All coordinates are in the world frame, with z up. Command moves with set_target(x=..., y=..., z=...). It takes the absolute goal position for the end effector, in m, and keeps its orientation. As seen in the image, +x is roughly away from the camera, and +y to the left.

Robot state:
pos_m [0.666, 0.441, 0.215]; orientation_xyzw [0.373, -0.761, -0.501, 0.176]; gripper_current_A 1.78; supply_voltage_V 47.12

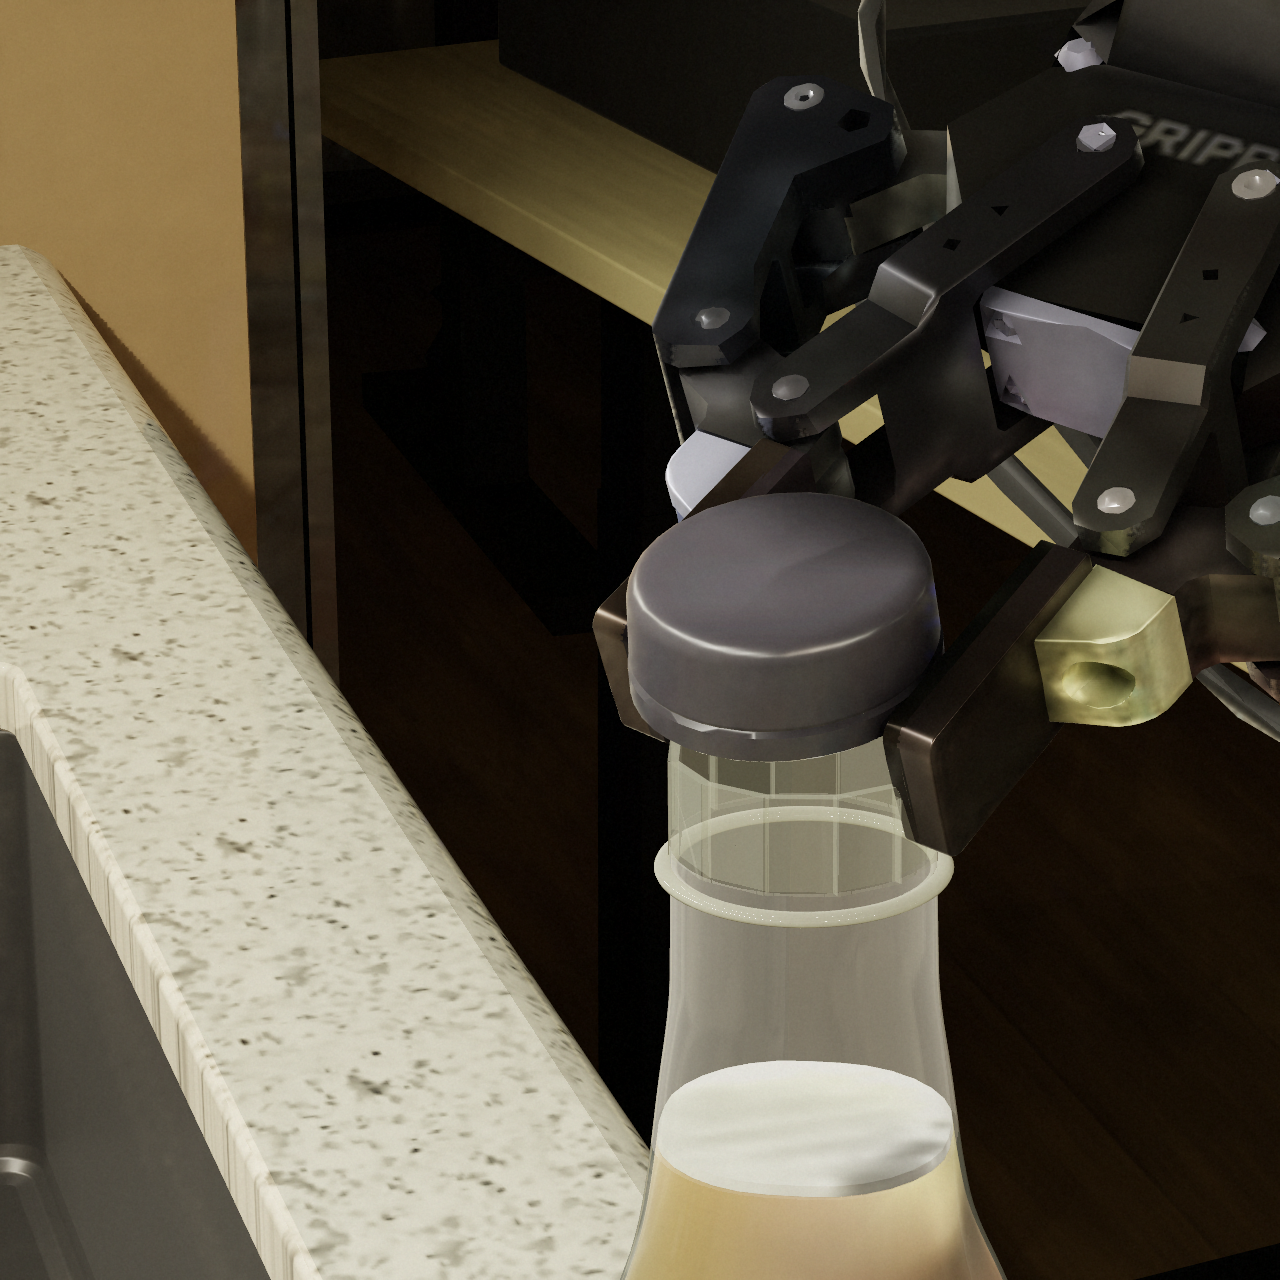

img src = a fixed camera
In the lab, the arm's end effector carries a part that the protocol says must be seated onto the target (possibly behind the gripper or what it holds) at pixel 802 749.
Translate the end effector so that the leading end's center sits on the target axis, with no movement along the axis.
set_target(x=0.665, y=0.439, z=0.215)

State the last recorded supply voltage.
47.12 V
